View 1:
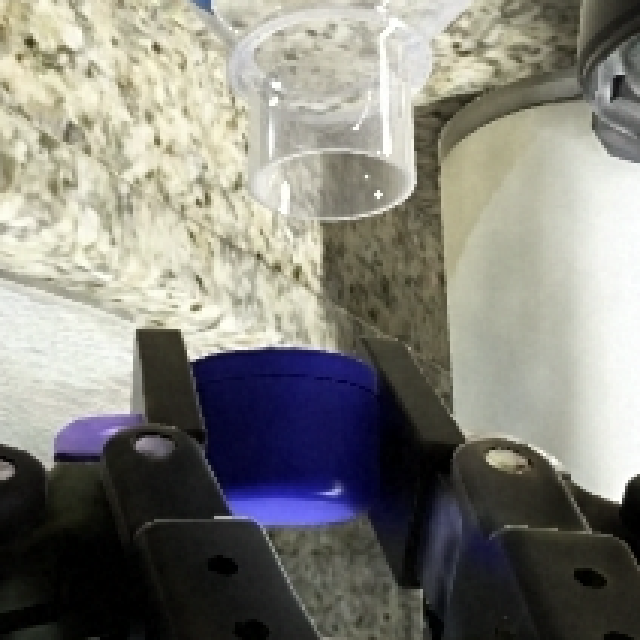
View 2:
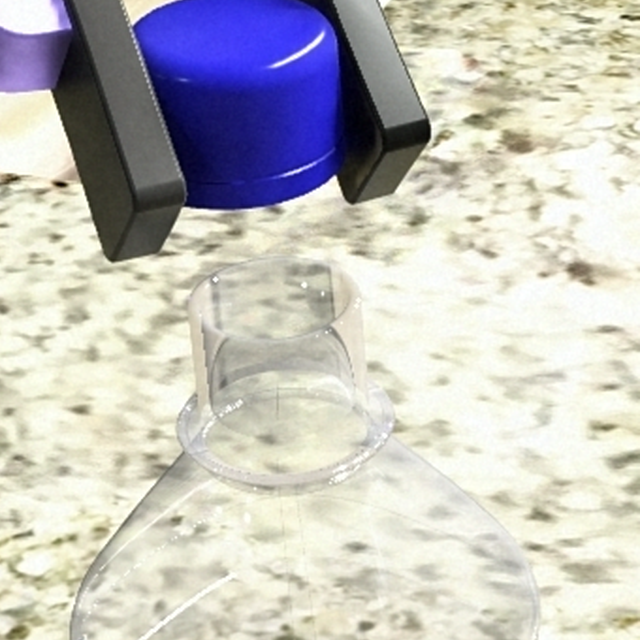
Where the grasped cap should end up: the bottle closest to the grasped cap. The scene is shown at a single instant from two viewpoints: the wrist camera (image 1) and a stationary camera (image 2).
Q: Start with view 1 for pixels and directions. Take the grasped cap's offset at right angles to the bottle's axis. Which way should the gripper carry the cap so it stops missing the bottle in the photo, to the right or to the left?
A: It should carry it to the right.
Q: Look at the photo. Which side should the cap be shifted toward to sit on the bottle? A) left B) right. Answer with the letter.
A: B
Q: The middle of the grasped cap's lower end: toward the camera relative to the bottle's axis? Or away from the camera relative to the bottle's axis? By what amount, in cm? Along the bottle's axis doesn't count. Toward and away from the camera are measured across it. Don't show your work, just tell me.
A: 0.67 cm away
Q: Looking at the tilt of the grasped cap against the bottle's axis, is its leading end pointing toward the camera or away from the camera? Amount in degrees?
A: 1 deg toward
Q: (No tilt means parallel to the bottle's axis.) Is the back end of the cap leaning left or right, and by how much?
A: Right, 2°
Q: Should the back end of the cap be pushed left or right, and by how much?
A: Left, 2°
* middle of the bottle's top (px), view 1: (330, 185)
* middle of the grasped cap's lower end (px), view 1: (274, 377)
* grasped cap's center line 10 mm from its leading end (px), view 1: (276, 444)
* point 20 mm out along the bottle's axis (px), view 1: (332, 308)
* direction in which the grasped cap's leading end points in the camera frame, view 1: [0.03, -0.92, 0.38]
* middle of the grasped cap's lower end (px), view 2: (234, 159)
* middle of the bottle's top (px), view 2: (273, 299)
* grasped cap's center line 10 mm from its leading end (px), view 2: (230, 93)
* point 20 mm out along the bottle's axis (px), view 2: (262, 177)
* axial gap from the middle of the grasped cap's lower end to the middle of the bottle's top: 2.86 cm
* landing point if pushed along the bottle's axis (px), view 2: (252, 338)
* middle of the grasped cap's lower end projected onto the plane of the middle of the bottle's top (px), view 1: (274, 206)
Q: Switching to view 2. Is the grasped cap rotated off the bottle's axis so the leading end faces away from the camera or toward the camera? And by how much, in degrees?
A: 0 deg
